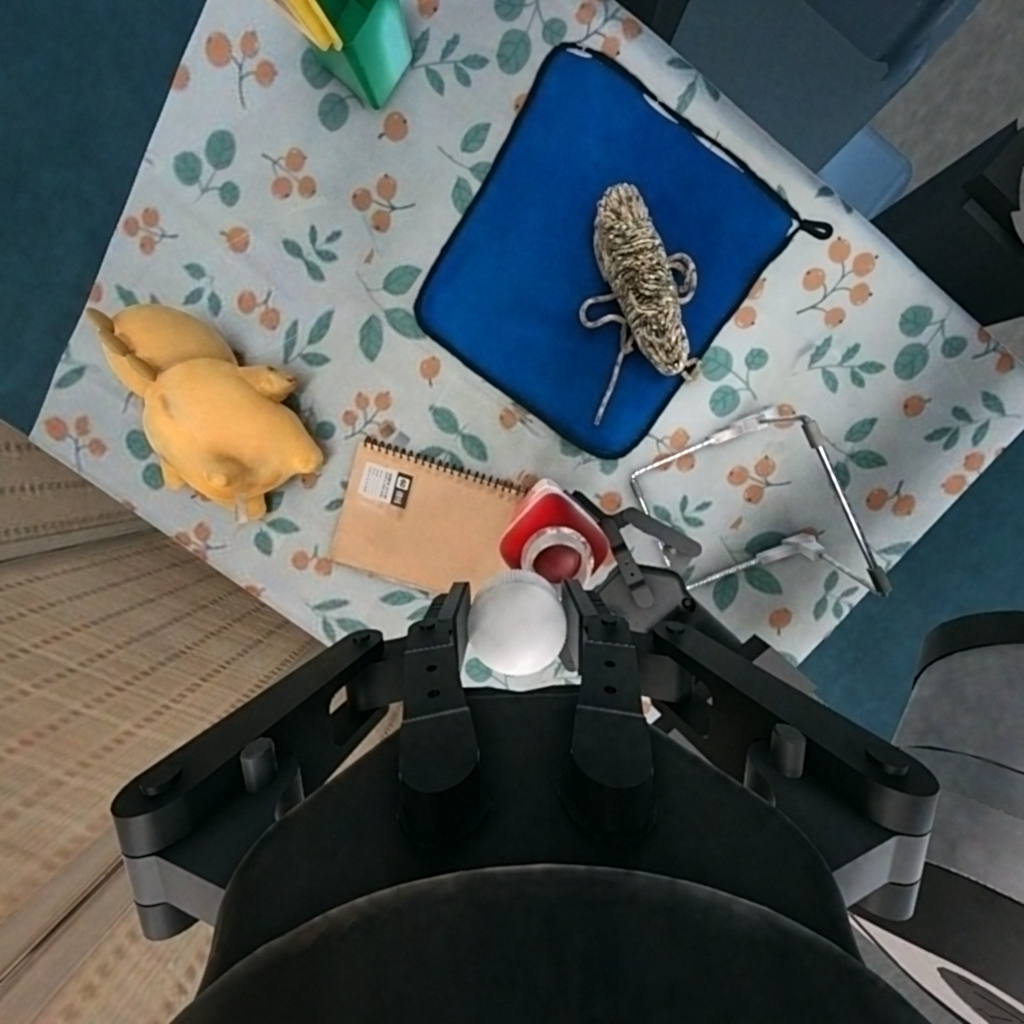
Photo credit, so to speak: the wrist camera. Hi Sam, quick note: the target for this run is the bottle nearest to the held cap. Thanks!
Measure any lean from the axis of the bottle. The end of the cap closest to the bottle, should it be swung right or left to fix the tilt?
It should be swung right.

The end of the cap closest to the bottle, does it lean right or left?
It leans left.

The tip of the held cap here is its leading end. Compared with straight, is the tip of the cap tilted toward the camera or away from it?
The tip is tilted 3.6° away from the camera.

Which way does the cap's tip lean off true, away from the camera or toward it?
Away

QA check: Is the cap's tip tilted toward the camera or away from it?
The tip is tilted 3.6° away from the camera.

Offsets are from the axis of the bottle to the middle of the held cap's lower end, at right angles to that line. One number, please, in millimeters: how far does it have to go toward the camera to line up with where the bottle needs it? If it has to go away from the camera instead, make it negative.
+8.9 mm

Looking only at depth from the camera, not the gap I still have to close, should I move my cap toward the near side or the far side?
Toward the near side.

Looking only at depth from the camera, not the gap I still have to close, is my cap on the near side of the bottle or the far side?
It's on the far side.

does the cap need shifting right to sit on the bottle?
yes

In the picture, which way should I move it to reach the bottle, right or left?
right
